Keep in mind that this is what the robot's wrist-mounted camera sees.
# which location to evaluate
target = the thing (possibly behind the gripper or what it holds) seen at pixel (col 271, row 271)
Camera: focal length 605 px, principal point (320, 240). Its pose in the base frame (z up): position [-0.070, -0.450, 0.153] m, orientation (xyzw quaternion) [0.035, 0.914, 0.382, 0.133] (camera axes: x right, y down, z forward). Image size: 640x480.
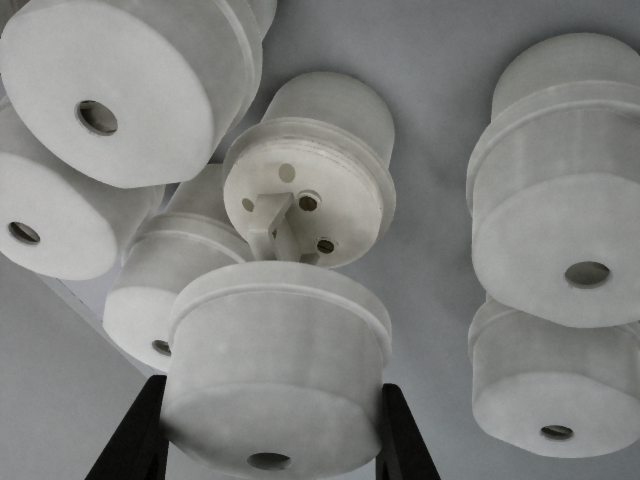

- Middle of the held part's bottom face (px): (281, 328)
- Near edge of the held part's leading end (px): (306, 262)
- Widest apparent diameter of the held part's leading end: 219 px
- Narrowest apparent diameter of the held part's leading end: 121 px
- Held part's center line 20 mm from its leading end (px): (274, 409)
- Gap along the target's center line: 14 mm
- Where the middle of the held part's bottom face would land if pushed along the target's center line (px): (296, 282)
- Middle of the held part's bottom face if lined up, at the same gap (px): (255, 317)
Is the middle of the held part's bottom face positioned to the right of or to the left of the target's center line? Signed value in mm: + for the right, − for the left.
7
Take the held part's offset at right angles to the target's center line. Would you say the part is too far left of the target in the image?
No
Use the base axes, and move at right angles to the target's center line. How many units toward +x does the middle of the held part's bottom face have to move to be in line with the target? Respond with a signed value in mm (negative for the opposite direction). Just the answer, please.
6
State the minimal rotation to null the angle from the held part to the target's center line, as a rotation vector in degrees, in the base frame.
[4, 10, 0]
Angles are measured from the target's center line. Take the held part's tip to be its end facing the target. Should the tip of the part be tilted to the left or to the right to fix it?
The tip should be tilted to the right.
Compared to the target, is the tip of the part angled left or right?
Left.
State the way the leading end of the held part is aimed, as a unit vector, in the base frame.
[0.18, -0.07, -0.98]
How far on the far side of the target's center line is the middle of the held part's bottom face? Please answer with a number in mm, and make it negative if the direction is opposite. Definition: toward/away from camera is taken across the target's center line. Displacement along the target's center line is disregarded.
1
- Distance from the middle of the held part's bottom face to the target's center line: 7 mm
